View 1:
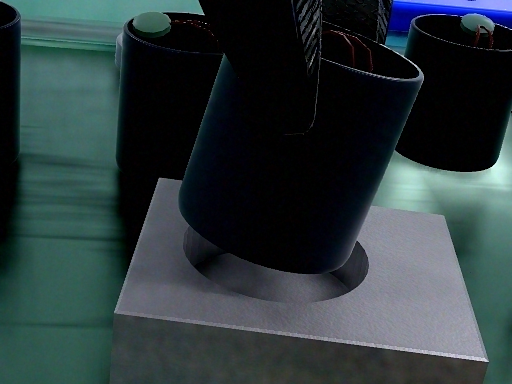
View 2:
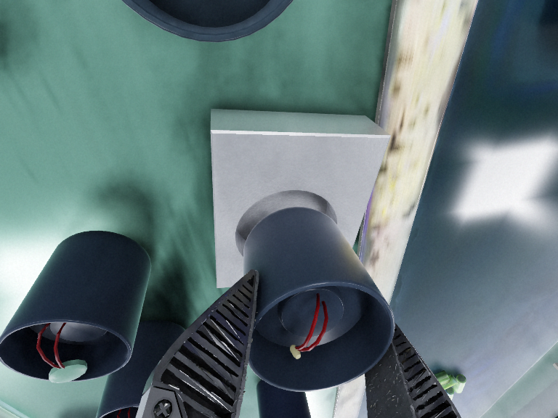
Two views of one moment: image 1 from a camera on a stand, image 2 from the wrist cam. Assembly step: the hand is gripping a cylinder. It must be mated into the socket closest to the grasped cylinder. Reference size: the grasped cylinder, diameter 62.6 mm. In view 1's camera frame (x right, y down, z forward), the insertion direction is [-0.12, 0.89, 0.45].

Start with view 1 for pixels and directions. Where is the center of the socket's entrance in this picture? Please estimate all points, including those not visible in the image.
[276, 249]
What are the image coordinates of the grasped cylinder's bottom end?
[262, 227]
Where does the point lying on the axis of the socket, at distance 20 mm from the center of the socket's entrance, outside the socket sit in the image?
[284, 199]
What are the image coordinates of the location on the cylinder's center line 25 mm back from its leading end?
[286, 163]
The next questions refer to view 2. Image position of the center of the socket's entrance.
[287, 233]
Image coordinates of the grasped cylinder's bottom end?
[293, 250]
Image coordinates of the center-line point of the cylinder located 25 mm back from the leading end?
[301, 275]
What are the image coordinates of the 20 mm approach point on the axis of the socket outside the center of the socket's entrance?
[294, 256]
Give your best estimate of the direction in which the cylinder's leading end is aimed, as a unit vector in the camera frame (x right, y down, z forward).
[-0.12, -0.42, 0.90]
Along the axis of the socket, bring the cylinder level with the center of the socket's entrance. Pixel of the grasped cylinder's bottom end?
[290, 240]
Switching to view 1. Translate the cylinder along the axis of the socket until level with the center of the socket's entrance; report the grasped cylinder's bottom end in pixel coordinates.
[259, 251]
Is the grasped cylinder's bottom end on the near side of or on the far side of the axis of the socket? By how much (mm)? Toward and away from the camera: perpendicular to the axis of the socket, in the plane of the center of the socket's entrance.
3 mm to the near side
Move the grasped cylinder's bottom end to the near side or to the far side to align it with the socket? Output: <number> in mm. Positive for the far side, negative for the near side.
3
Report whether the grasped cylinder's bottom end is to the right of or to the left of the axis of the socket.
Left
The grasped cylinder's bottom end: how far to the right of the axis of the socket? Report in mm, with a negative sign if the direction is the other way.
-6
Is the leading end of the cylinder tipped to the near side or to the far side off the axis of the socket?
Near side
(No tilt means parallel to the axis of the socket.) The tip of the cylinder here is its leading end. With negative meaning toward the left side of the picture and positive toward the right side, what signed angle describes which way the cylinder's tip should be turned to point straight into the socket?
+11°
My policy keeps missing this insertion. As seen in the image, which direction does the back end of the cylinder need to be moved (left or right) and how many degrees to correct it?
Left, 11 degrees
